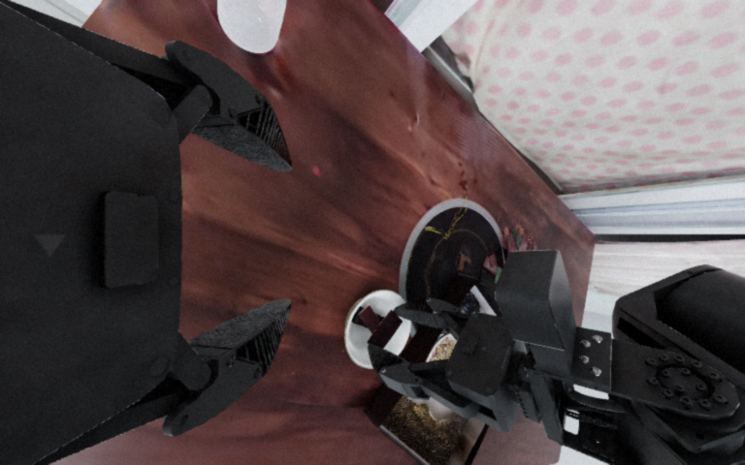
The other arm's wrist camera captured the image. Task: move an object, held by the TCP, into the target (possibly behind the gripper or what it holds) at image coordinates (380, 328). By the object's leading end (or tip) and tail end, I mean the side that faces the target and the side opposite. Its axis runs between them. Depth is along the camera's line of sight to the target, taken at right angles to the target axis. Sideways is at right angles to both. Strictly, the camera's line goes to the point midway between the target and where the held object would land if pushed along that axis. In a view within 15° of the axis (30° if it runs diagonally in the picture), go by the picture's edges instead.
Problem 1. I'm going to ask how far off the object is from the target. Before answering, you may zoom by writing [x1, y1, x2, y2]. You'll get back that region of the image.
[330, 280, 450, 400]
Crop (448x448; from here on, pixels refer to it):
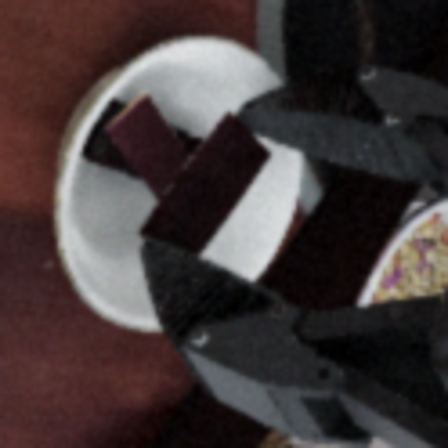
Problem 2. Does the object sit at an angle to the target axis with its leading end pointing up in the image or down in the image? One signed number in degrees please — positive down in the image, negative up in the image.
+18
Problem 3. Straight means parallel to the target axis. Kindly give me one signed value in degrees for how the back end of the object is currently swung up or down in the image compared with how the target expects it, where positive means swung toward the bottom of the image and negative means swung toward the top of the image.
-18°
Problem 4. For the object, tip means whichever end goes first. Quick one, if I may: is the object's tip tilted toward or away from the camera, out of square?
Away
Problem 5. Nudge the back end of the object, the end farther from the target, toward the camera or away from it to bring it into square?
Away from it
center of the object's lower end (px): (205, 191)
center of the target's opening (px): (188, 182)
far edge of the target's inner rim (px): (274, 236)
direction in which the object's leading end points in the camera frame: [-0.36, 0.45, 0.82]
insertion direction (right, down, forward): [-0.51, 0.00, 0.86]
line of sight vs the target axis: 38 degrees
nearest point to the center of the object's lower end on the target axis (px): (203, 191)
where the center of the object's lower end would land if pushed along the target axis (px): (190, 182)
